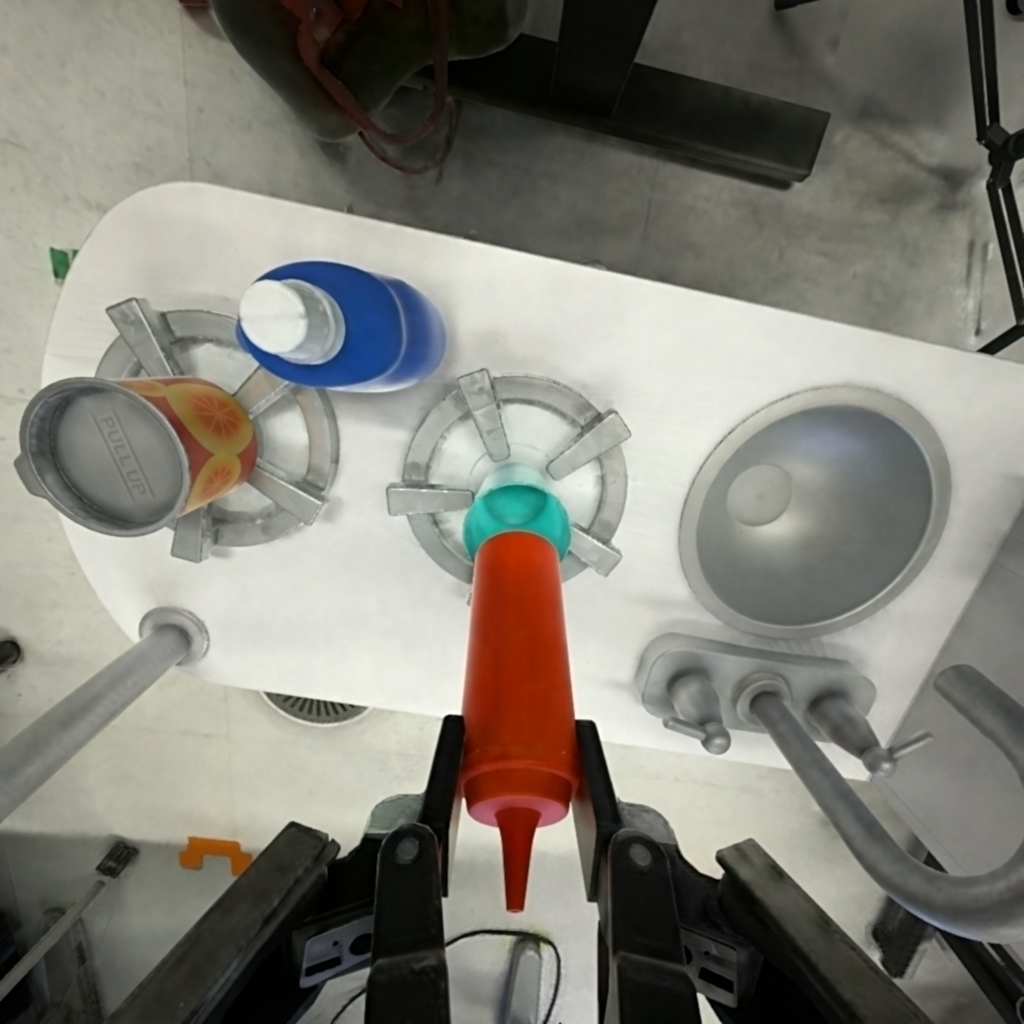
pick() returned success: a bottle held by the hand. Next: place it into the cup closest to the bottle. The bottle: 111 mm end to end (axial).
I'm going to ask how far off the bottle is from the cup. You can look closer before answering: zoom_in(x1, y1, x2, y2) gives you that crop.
zoom_in(170, 390, 800, 1020)
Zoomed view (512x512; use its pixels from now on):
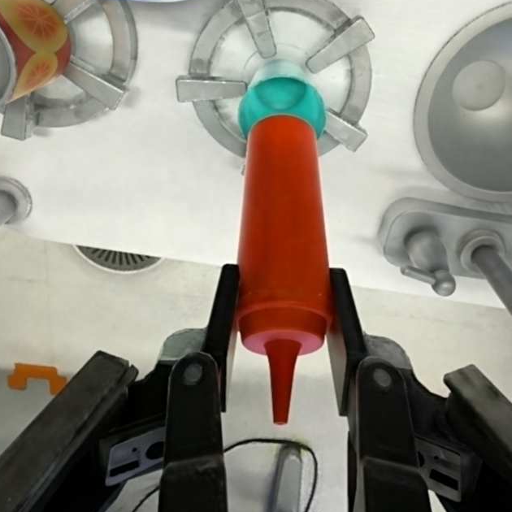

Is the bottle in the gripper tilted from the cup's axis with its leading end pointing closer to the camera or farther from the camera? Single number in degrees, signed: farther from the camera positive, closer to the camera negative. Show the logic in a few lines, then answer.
Leading end at [282, 138]
50 mm back along its center line: [282, 228]
If it were straight, that would be at [284, 192]
The difference has a component of 40.8 px farther from the camera
At about 2.17 px/mm, that's 40.8 / 2.17 = 18.8 mm
Its back end leans asin(18.8 / 50) = 22° that way, so its leading end points closer to the camera
Final answer: -22

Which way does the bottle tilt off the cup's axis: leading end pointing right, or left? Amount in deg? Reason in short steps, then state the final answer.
Leading end at [282, 138]
50 mm back along its center line: [282, 228]
If it were straight, that would be at [284, 192]
The difference has a component of 4.0 px left
At about 2.53 px/mm, that's 4.0 / 2.53 = 1.6 mm
Its back end leans asin(1.6 / 50) = 2° that way, so its leading end points right
Final answer: Right, 2°

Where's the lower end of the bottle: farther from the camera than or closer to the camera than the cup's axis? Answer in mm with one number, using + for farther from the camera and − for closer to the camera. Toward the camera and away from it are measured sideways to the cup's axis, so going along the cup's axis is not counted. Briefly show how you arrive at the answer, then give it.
Leading end at [282, 138], cup at [282, 118]
Gap along the axis ≈ 12.5 mm
Pushed straight in, it lands at [281, 129]
Its miss has a component of 11.4 px farther from the camera
Scale that way ≈ 1.73 px/mm
Offset = 11.4 / 1.73 = 6.6 mm
Final answer: 6.6
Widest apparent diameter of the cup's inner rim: 85 px
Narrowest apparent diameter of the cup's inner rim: 79 px
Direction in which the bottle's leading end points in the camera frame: [0.00, -0.64, 0.76]
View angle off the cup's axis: 21°
